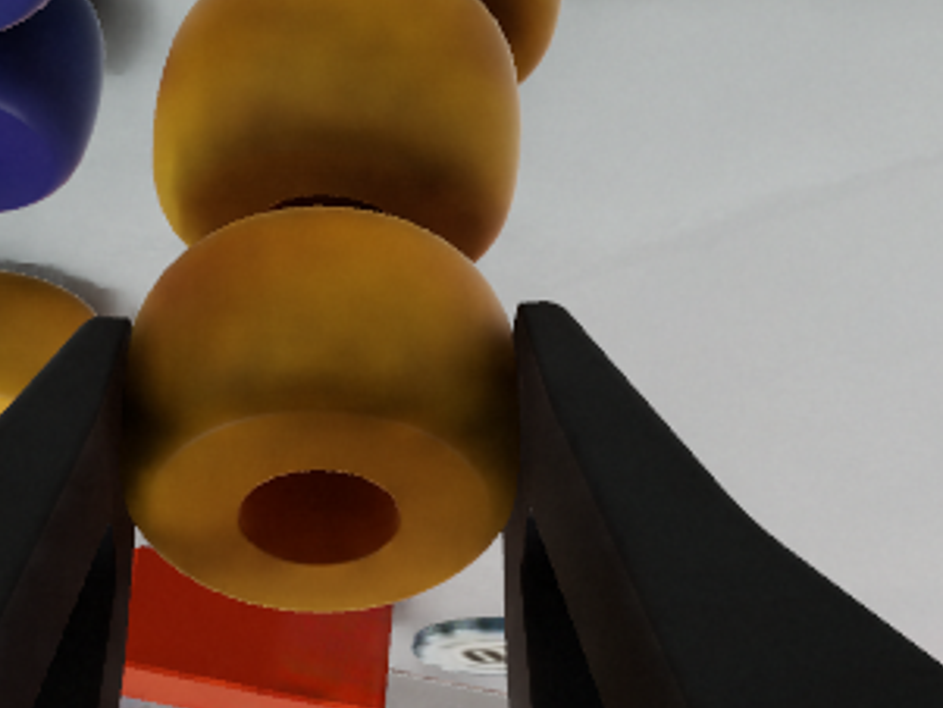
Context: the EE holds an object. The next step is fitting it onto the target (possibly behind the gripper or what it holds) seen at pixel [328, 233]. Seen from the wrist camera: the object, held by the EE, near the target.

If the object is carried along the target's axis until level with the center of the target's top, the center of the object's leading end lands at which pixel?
[329, 247]
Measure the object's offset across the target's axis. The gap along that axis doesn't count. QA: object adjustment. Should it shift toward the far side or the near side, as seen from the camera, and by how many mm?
Near side, 2 mm
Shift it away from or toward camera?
Toward
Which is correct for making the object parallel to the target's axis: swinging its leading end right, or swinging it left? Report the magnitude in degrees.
right, 3°
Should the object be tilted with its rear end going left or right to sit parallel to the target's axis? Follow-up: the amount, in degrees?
left, 3°
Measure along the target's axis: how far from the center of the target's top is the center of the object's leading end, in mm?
6 mm
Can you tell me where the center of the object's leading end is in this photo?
[322, 320]
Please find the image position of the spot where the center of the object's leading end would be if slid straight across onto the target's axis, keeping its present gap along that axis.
[321, 307]
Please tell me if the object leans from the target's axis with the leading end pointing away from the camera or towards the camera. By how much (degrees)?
away, 17°
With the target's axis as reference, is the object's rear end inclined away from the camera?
no
